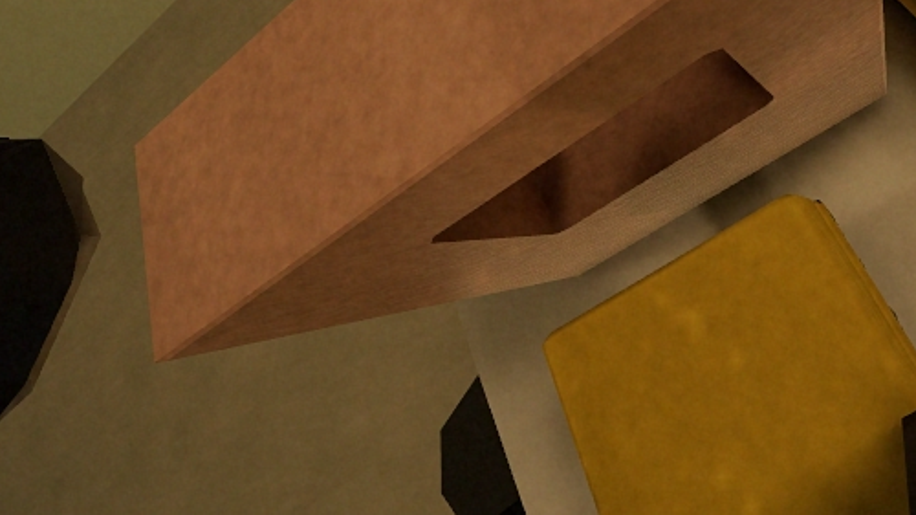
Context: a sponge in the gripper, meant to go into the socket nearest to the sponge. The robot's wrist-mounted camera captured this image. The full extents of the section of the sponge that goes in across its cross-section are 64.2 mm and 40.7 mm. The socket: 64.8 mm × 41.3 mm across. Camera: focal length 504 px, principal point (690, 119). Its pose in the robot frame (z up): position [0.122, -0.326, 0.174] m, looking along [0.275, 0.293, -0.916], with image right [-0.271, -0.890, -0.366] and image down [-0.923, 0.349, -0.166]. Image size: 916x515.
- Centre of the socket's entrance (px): (619, 163)
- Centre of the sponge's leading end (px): (692, 262)
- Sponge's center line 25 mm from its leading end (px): (743, 369)
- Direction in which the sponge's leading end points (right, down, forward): [-0.44, -0.81, 0.38]
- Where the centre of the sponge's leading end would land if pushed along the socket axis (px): (652, 180)
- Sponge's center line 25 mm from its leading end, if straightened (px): (743, 368)
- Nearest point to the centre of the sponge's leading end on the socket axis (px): (665, 264)
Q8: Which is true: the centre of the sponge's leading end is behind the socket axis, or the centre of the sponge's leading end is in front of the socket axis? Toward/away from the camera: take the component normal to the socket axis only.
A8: Behind
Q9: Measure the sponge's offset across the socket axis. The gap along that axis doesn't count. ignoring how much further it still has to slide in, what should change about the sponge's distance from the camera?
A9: make it closer
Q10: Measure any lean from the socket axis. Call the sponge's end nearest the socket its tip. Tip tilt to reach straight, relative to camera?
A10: 3° toward the camera.
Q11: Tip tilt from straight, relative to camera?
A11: 3° away from the camera.
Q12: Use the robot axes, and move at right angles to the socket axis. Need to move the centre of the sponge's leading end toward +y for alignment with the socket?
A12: No
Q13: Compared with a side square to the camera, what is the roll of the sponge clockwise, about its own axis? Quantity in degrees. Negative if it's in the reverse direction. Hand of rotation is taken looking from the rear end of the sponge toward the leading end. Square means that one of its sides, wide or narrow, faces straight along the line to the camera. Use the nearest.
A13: -21
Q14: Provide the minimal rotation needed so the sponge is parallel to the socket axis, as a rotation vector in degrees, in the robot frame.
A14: [1, -3, -1]
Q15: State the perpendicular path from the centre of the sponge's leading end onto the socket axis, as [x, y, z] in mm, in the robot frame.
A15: [0.8, -4.0, 23.4]
